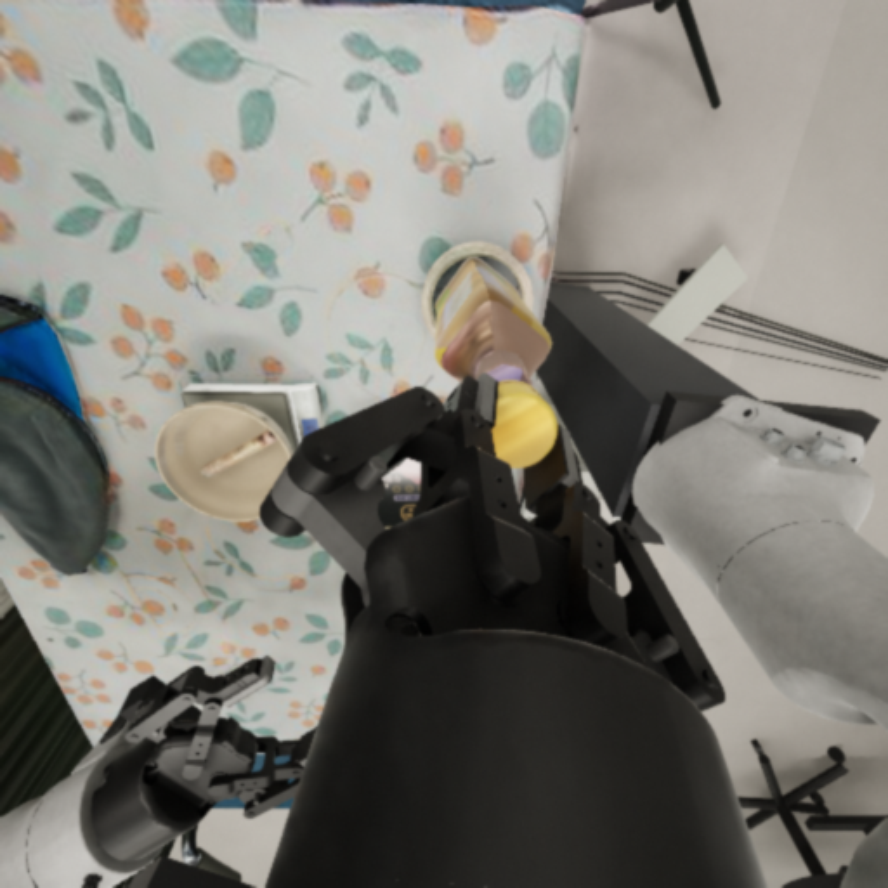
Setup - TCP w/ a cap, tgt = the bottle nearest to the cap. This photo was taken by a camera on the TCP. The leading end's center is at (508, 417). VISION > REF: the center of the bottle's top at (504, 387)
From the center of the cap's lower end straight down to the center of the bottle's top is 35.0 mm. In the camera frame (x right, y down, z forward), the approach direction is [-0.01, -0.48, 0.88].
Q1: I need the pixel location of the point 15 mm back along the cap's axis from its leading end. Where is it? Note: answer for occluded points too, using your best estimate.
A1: (515, 427)

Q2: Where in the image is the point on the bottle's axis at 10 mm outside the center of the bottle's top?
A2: (507, 394)

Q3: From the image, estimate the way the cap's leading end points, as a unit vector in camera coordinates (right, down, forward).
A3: [-0.07, -0.32, 0.95]

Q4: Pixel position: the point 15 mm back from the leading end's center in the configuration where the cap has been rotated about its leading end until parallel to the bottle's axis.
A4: (513, 433)

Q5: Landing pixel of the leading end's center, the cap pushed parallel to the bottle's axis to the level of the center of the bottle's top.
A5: (499, 387)

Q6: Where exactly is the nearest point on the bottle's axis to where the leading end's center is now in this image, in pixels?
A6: (514, 417)

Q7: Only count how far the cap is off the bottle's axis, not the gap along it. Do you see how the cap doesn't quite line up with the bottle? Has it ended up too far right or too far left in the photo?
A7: It's ended up too far left.

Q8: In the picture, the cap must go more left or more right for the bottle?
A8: More right

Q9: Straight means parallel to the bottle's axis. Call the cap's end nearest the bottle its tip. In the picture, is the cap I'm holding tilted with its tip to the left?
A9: Yes

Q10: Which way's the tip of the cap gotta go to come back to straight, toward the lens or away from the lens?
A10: Toward

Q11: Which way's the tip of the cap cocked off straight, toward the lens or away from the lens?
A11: Away
